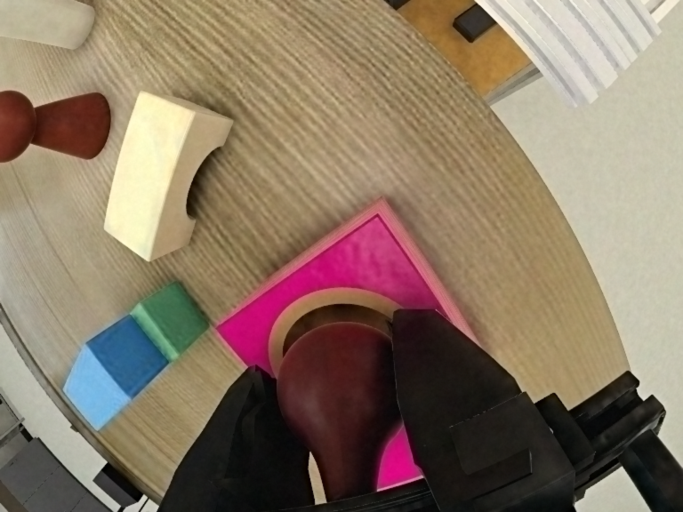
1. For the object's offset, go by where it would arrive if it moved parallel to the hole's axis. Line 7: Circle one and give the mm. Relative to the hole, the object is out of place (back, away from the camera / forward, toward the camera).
Forward, toward the camera, 3.1 mm
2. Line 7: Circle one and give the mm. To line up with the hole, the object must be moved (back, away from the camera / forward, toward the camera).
Back, away from the camera, 3.1 mm
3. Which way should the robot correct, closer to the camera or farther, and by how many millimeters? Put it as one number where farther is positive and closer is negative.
+3.1 mm
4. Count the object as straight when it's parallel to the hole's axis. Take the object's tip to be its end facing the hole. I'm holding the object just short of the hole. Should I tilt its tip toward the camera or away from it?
Away from the camera.
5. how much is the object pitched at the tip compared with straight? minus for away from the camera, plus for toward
+6°
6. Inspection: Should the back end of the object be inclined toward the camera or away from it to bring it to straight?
The back end should be inclined 6° toward the camera.
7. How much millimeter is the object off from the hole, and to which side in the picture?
1.0 mm to the left
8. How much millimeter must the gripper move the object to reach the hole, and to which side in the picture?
1.0 mm to the right
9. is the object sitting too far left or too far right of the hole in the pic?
too far left
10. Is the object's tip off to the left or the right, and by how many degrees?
The left, 11°
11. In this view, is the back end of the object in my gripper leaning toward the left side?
No
